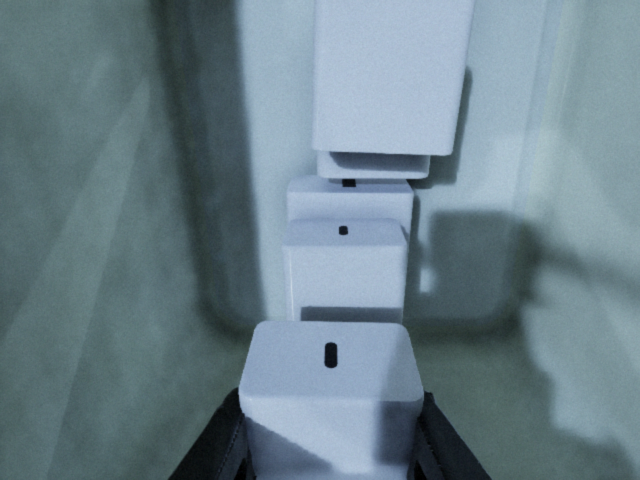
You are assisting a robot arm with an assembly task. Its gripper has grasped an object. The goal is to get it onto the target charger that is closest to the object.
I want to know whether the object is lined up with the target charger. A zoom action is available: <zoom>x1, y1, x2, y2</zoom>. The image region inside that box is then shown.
<zoom>140, 140, 480, 480</zoom>
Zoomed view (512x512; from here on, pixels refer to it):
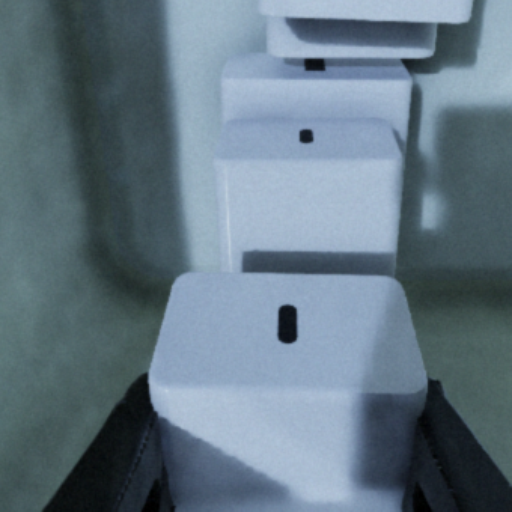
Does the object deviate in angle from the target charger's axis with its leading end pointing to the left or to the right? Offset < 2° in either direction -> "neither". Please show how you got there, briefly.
Leading end at [286, 360]
20 mm back along its center line: [285, 456]
If it were straight, that would be at [283, 450]
The difference has a component of 1.8 px to the right
At about 6.3 px/mm, that's 1.8 / 6.3 = 0.3 mm
Its tail end leans asin(0.3 / 20) = 1° that way, so its leading end points to the left
Answer: neither
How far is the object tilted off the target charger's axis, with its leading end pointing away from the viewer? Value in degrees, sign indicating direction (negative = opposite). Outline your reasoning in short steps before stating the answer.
If it were straight, the object would be seen about 42° from end-on
It's seen about 46° from end-on
Its tail end leans 46 - 42 = 4° away from the viewer, so its leading end points toward the viewer
Answer: -4
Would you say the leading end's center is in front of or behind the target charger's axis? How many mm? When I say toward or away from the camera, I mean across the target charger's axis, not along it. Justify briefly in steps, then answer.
Leading end at [286, 360], target charger at [307, 248]
Gap along the axis ≈ 23.8 mm
Pushed straight on, it lands at [288, 285]
Its miss has a component of 37.1 px away from the viewer
Scale that way ≈ 3.8 px/mm
Offset = 37.1 / 3.8 = 9.8 mm
Answer: 9.8 mm behind
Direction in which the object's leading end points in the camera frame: [0.03, -0.44, 0.90]
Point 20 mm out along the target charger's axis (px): [308, 306]
